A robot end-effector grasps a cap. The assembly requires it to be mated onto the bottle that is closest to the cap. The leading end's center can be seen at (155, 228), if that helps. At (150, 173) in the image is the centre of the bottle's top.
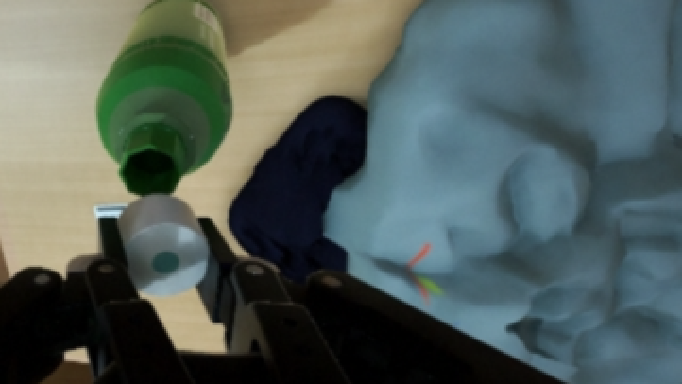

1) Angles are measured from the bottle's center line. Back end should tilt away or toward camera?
away

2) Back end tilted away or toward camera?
toward

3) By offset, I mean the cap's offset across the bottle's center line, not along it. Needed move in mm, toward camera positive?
13.5 mm

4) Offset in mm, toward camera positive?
-13.5 mm

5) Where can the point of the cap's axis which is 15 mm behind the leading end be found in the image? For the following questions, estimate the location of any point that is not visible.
(162, 252)

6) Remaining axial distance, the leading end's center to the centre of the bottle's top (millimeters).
15.8 mm

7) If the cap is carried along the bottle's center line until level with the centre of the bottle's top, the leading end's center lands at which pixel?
(159, 204)

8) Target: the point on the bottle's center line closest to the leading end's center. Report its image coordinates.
(145, 195)
